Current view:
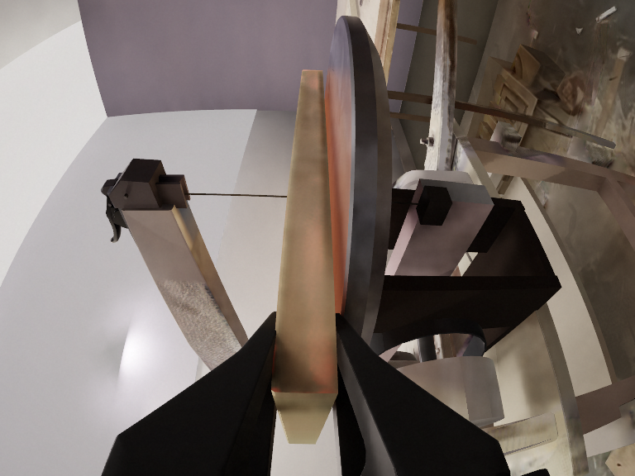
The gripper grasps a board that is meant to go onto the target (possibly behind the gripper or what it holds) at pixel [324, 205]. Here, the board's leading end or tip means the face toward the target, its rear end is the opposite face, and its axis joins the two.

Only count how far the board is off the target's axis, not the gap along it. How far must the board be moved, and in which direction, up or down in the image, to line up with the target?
17.4 mm up
